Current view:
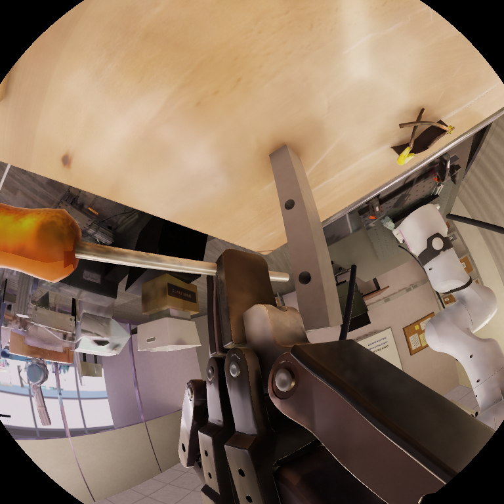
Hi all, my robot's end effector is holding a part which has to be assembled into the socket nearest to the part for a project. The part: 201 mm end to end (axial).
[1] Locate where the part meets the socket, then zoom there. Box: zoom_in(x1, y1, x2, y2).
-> zoom_in(270, 240, 370, 340)
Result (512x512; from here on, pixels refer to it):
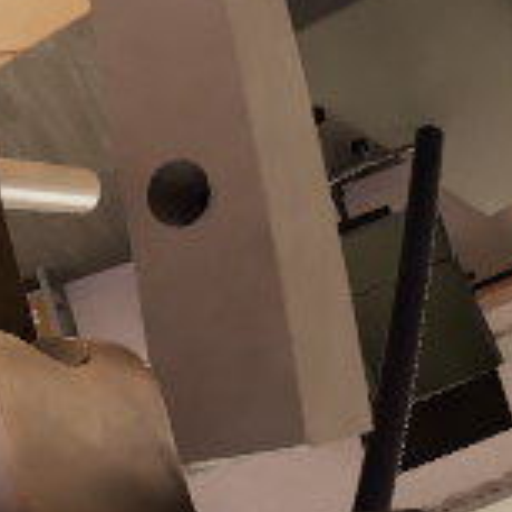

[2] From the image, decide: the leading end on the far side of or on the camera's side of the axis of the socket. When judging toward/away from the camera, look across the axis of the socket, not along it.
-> Camera's side

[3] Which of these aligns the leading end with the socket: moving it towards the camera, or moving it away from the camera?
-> Away

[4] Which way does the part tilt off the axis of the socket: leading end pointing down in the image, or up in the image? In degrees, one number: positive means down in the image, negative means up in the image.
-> -5

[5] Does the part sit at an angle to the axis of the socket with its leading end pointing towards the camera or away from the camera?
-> Towards

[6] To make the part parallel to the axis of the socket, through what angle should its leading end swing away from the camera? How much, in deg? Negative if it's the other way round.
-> 12

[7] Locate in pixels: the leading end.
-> (86, 191)

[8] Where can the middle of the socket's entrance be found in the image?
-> (178, 193)

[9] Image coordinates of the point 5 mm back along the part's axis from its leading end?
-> (50, 188)

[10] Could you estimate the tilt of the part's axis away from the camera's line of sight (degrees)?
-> 45

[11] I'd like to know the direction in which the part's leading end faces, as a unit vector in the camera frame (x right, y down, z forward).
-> [0.81, 0.15, 0.57]

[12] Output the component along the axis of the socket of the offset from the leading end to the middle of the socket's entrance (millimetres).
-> 22

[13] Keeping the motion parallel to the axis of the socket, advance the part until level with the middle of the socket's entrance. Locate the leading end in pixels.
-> (186, 213)

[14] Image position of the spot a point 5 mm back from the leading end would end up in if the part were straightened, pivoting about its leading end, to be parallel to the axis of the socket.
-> (59, 185)
